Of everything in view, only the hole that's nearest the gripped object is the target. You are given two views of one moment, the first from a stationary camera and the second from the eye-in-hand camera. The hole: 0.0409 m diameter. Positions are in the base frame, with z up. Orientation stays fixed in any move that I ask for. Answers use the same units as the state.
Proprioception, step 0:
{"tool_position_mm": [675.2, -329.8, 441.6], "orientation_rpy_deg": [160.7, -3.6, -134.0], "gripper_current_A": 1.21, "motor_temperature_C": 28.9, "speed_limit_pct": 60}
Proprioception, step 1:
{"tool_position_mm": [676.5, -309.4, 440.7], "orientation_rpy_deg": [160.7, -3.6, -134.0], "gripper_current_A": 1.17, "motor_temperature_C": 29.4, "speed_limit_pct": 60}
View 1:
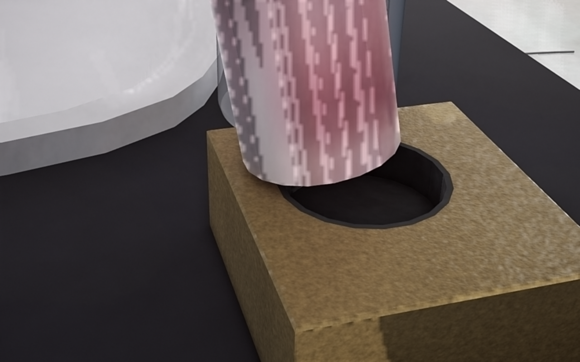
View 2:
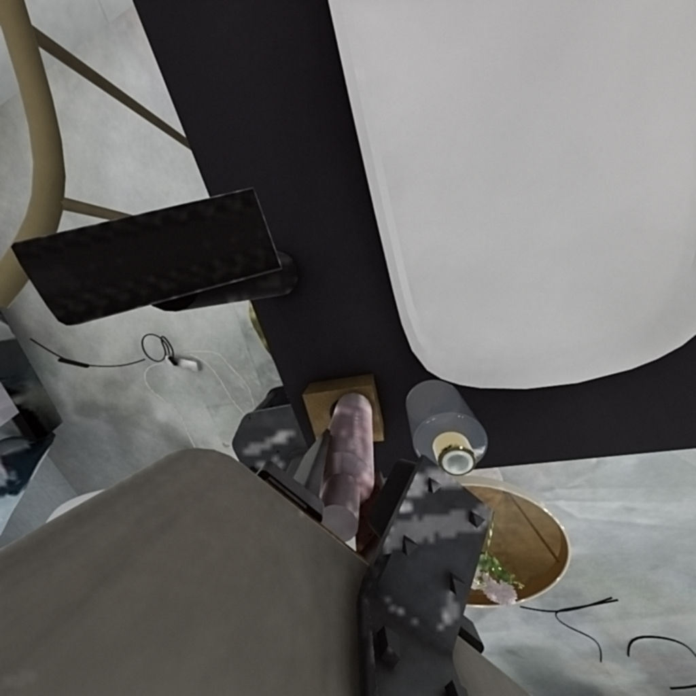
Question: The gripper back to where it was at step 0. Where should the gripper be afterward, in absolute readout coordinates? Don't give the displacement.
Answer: [675.2, -329.8, 441.6]
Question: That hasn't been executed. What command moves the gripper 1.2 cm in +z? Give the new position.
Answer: [676.5, -309.4, 452.7]
